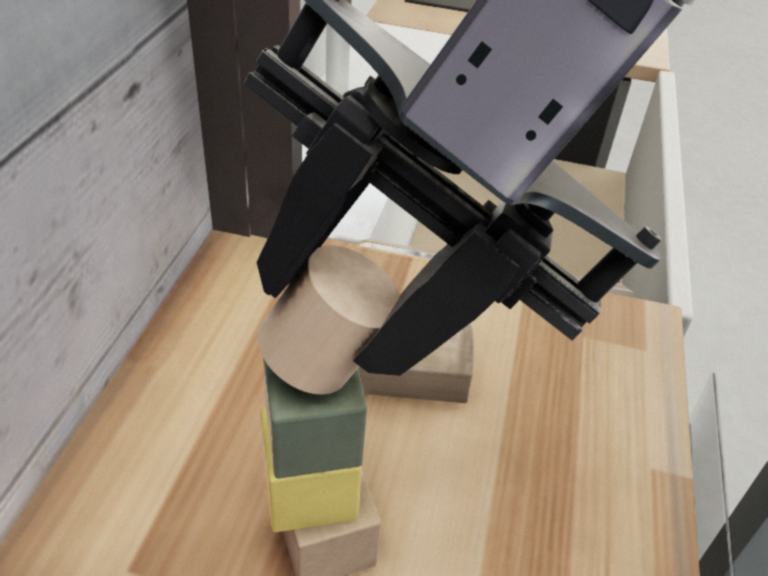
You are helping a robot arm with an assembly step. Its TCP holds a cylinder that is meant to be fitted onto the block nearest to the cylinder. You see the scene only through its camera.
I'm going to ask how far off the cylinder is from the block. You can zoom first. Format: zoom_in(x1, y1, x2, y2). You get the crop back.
zoom_in(220, 250, 470, 500)
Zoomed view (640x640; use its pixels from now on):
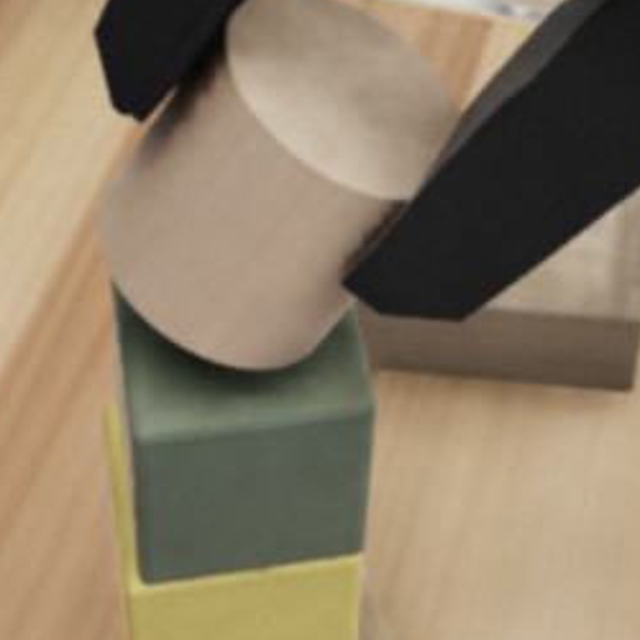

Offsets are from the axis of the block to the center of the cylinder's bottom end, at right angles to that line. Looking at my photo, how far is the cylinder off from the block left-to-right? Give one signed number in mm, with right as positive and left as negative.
-2.6 mm

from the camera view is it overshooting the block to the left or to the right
to the left

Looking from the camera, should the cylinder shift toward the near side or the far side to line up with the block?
Near side

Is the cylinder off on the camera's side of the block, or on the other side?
the other side

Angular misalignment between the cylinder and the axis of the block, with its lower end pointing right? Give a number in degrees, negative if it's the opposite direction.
-29

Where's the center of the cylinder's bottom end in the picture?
(215, 261)

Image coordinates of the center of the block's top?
(239, 321)

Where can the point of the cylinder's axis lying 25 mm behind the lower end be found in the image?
(332, 112)

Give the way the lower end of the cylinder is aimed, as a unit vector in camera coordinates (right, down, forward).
[-0.53, 0.65, 0.54]

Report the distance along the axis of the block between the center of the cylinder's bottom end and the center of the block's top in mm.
8.0 mm

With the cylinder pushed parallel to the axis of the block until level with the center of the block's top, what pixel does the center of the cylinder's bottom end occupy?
(215, 311)

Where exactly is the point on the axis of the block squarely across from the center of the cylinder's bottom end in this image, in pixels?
(239, 271)

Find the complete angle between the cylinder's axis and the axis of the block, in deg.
29°
